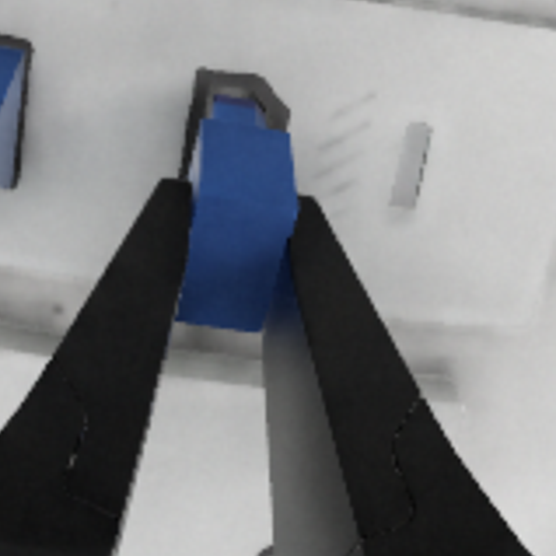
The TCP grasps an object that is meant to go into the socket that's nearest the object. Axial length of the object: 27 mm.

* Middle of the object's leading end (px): (229, 146)
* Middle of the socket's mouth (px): (233, 148)
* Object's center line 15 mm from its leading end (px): (230, 209)
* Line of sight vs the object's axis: 34.1 degrees
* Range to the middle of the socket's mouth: 14.5 cm
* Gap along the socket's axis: 3.6 mm
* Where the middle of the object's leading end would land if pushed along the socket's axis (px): (229, 139)
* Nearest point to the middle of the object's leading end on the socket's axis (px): (234, 156)

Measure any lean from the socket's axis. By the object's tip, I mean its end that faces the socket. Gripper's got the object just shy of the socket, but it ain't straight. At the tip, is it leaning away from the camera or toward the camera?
Toward

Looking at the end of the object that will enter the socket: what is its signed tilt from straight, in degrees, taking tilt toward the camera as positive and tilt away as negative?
16.5°

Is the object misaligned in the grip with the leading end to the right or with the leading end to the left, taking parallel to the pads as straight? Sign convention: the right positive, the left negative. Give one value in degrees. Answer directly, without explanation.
-0.1

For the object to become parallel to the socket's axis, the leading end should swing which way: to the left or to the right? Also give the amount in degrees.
2.0 degrees left

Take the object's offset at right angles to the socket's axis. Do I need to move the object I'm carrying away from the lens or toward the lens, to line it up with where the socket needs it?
I need to move it away from the lens.

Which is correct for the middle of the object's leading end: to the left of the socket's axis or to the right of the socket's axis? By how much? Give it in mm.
0.5 mm left
